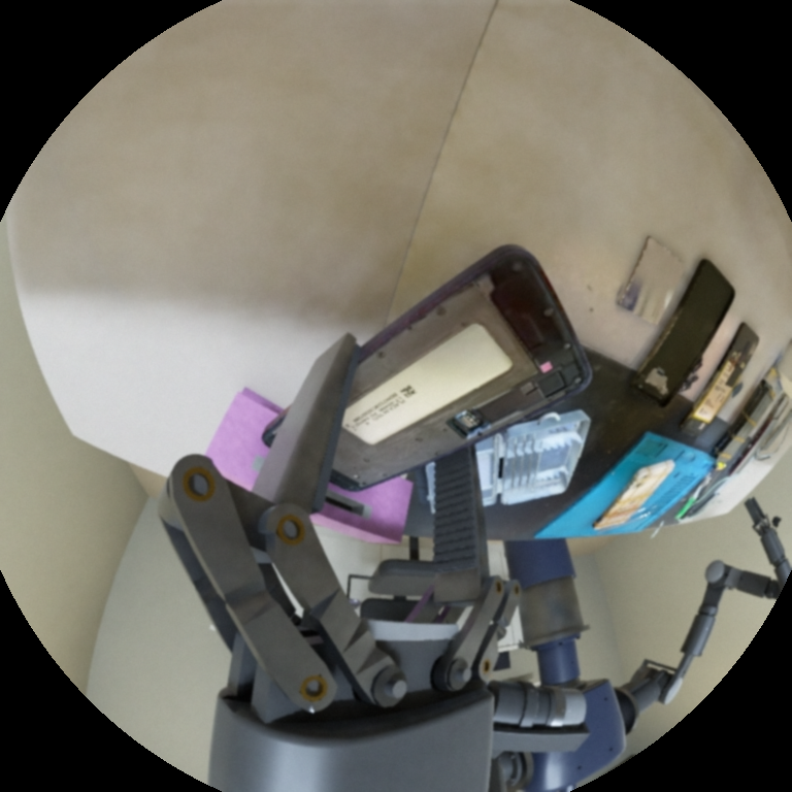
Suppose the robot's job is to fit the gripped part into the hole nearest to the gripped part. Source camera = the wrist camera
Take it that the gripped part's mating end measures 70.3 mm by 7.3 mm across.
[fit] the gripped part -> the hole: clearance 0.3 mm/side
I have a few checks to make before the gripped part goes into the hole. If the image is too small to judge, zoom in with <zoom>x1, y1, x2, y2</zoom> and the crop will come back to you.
<zoom>150, 200, 610, 660</zoom>
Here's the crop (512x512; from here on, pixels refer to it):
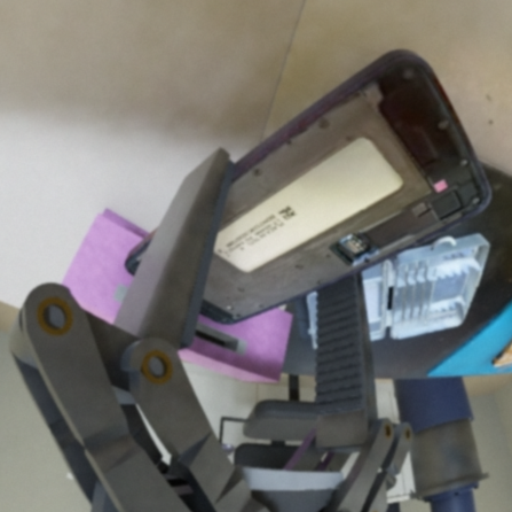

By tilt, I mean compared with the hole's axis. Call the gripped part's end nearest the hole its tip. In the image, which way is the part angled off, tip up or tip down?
Tip down

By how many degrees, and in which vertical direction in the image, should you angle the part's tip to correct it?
3.3° up

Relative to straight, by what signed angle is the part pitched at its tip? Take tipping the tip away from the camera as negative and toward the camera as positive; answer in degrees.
+14.3°

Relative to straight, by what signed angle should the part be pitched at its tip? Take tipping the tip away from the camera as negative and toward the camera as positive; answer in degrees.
-14.3°

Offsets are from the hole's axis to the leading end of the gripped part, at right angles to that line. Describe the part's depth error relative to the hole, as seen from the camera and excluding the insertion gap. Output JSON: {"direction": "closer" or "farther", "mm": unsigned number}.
{"direction": "closer", "mm": 2}

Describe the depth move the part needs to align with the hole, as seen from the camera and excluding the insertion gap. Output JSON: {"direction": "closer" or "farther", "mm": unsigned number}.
{"direction": "farther", "mm": 2}
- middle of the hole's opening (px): (184, 323)
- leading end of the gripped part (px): (176, 295)
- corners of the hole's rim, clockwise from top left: (128, 289), (239, 339), (236, 351), (123, 302)
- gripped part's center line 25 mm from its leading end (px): (205, 280)
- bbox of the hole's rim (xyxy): [123, 289, 239, 351]
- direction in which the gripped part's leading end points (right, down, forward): [-0.74, 0.45, 0.51]
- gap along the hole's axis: 8 mm
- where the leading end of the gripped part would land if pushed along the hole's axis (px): (171, 298)
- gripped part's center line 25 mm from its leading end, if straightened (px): (196, 286)
